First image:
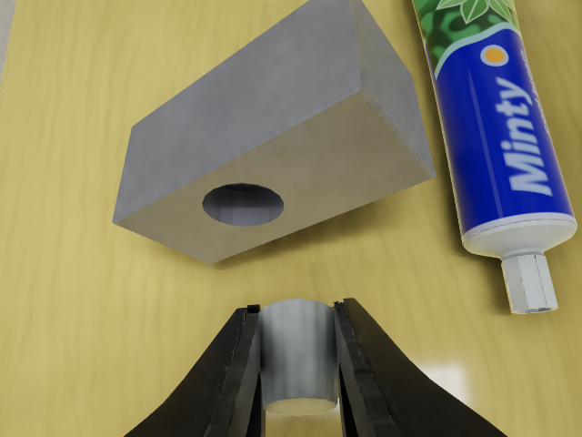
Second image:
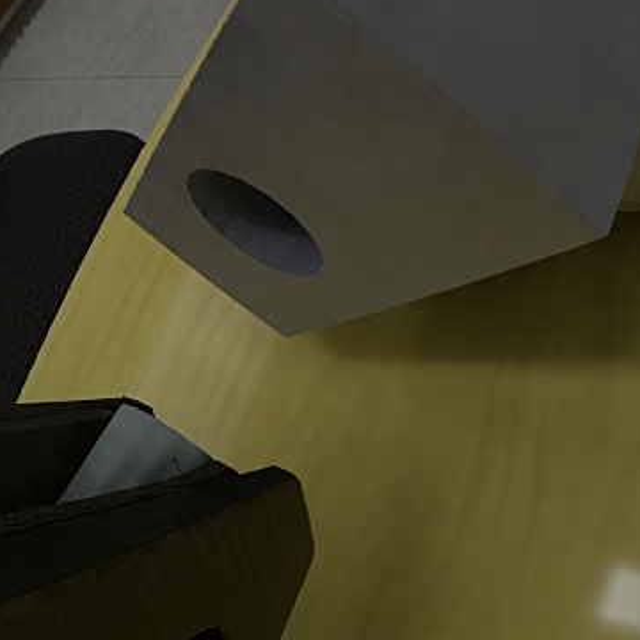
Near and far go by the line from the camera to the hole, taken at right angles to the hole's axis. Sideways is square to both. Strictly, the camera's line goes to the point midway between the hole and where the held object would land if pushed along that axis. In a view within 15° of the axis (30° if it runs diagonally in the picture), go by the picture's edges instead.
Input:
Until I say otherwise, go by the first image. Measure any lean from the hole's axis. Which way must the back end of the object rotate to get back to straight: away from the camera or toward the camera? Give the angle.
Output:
Away from the camera, 6°

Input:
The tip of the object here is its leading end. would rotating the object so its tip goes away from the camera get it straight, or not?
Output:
no

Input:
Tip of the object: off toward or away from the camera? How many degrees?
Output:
Away, 6°

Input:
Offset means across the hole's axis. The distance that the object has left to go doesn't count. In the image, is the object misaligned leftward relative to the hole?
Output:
No

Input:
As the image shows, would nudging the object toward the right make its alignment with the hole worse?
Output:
Yes

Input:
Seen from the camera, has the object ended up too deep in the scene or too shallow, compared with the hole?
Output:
Too shallow

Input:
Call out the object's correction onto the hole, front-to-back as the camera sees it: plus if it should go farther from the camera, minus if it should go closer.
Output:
+1.4 mm

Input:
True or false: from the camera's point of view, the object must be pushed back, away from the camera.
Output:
True
